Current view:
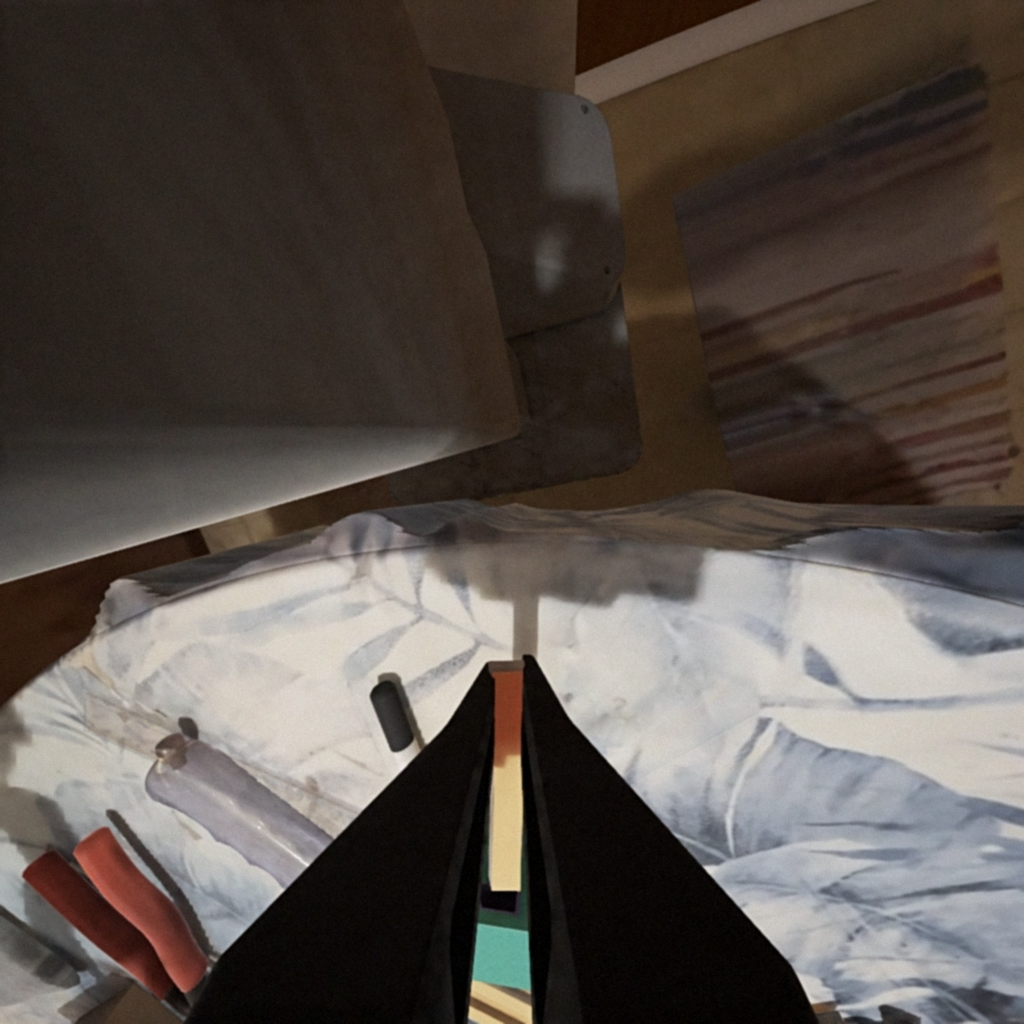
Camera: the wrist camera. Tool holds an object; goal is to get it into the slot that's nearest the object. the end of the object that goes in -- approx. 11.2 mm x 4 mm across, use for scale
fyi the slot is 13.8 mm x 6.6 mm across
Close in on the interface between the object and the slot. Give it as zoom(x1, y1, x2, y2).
zoom(370, 750, 590, 970)
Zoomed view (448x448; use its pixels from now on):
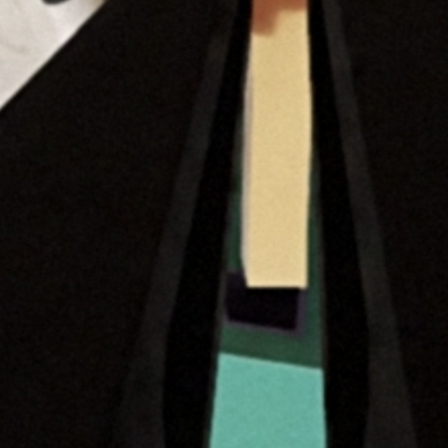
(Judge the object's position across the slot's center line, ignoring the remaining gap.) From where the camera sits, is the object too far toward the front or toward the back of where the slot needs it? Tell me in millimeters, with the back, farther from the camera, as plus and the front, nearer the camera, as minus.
-2.7 mm
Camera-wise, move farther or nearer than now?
Farther
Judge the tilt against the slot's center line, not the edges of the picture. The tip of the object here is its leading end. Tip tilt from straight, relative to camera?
5° away from the camera.
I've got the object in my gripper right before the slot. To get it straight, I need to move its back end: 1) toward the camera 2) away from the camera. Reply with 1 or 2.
2
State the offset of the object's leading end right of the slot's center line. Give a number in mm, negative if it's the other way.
+2.5
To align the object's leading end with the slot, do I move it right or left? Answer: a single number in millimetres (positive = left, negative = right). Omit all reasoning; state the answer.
+2.5
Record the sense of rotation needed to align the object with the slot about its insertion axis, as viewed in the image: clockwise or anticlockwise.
clockwise
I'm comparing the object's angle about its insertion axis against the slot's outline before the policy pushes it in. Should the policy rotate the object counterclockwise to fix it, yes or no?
No.
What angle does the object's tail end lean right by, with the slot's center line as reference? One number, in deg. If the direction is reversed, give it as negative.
0
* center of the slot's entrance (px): (259, 300)
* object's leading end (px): (273, 272)
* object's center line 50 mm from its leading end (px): (274, 69)
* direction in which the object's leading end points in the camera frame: [-0.01, 0.94, 0.33]
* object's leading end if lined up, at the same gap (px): (258, 253)
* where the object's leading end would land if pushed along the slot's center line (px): (273, 319)
